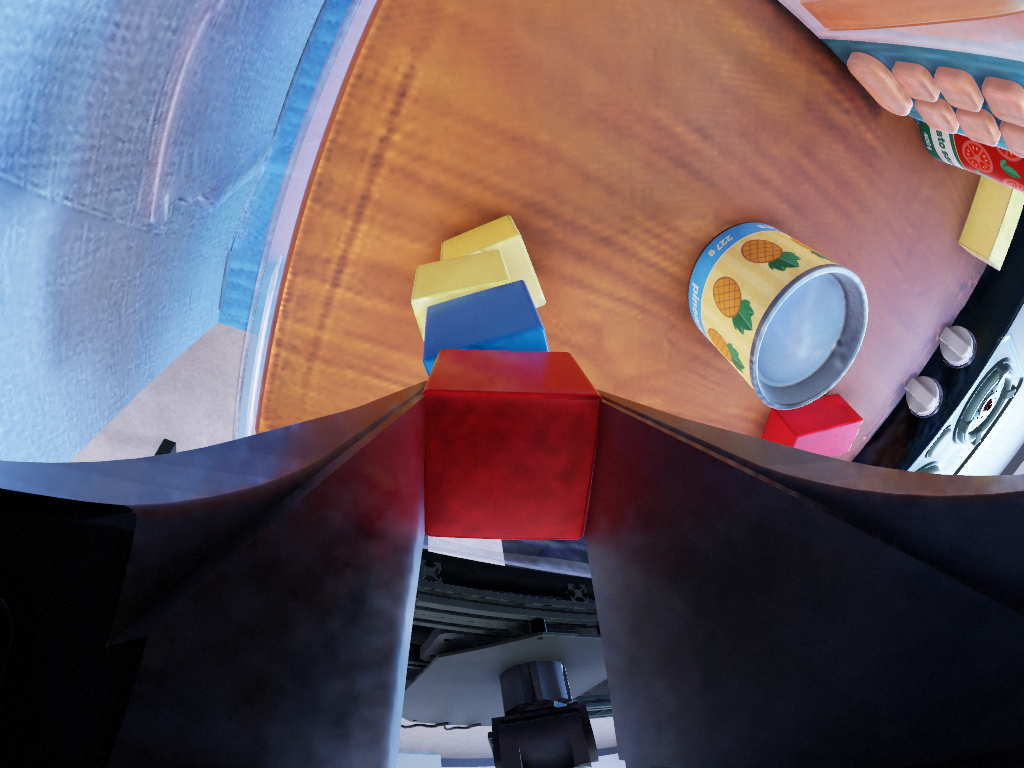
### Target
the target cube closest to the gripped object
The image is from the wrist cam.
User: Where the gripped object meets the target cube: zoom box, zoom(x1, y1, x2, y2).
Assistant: zoom(300, 210, 630, 540)
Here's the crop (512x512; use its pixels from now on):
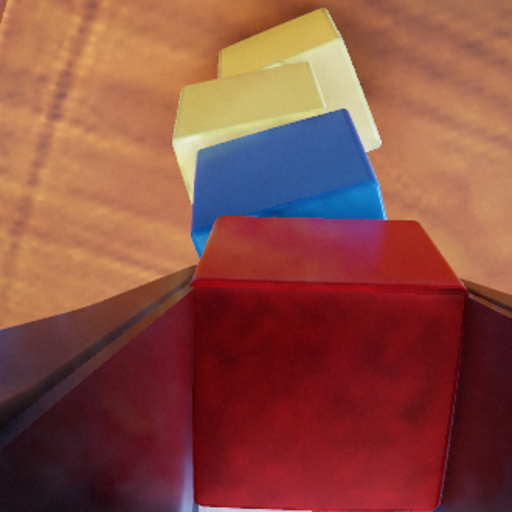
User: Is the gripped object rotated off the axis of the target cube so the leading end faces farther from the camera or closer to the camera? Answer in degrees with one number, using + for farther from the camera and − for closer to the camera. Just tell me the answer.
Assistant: 17
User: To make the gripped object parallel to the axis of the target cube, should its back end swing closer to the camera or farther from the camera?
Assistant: farther
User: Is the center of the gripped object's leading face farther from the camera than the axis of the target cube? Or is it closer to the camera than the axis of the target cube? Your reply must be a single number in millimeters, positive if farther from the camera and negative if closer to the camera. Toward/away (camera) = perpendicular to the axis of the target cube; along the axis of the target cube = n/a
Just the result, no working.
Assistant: 0.2
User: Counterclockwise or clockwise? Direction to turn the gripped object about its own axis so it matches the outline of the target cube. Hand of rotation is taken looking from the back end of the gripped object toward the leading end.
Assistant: counterclockwise
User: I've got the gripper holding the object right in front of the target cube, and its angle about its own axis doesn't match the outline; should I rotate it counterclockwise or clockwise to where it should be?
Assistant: Rotate it 18° counterclockwise.
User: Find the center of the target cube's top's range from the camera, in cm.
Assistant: 11.1 cm
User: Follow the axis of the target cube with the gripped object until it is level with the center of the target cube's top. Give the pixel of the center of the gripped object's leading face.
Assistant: (309, 285)
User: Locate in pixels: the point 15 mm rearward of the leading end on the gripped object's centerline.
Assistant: (319, 356)
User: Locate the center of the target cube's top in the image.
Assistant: (307, 284)
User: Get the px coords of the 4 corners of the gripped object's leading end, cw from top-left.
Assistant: (214, 212), (424, 219), (405, 400), (215, 396)
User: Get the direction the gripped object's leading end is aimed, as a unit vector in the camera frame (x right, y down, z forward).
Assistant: [-0.06, -0.32, 0.95]
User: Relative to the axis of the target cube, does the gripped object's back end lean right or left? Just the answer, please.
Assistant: left
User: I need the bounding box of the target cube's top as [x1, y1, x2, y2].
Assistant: [186, 179, 412, 373]
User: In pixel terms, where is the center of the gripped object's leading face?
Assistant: (314, 312)
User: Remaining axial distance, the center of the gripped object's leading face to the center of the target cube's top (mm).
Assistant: 7.0 mm
